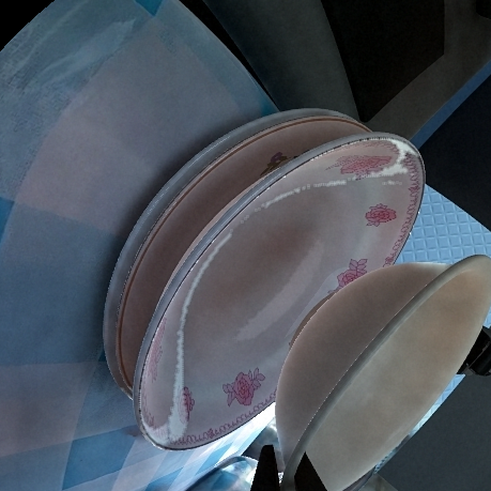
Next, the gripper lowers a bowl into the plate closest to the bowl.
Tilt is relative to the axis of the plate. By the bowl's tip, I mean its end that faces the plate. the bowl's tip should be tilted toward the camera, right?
yes
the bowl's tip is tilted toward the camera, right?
no
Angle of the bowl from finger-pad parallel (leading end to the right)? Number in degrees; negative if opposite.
-30
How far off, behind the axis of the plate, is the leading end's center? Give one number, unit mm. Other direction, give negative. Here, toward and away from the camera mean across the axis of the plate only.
-10
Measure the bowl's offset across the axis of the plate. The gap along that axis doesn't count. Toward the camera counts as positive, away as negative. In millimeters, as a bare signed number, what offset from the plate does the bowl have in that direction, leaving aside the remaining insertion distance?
10
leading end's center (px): [333, 336]
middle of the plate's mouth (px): [307, 319]
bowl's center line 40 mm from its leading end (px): [404, 394]
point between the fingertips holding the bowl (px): [282, 453]
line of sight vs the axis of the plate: 73°
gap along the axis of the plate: 17 mm
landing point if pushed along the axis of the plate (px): [305, 312]
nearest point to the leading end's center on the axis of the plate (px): [333, 342]
